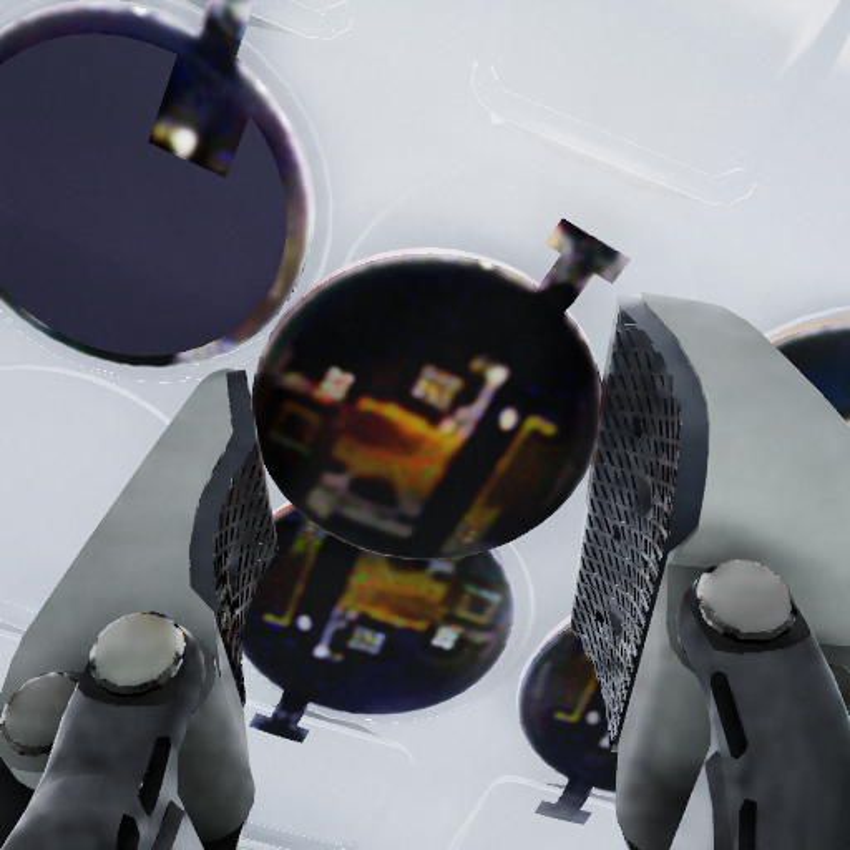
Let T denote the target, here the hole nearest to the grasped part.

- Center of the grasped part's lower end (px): (427, 410)
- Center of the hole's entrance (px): (514, 339)
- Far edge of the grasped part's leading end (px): (436, 547)
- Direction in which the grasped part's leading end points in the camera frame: [0.00, -0.51, 0.86]

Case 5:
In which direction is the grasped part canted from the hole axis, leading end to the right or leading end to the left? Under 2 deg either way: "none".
none

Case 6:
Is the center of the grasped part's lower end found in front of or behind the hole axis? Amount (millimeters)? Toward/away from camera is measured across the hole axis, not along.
Behind, 8 mm

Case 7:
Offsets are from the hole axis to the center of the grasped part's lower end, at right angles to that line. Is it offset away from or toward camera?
Away
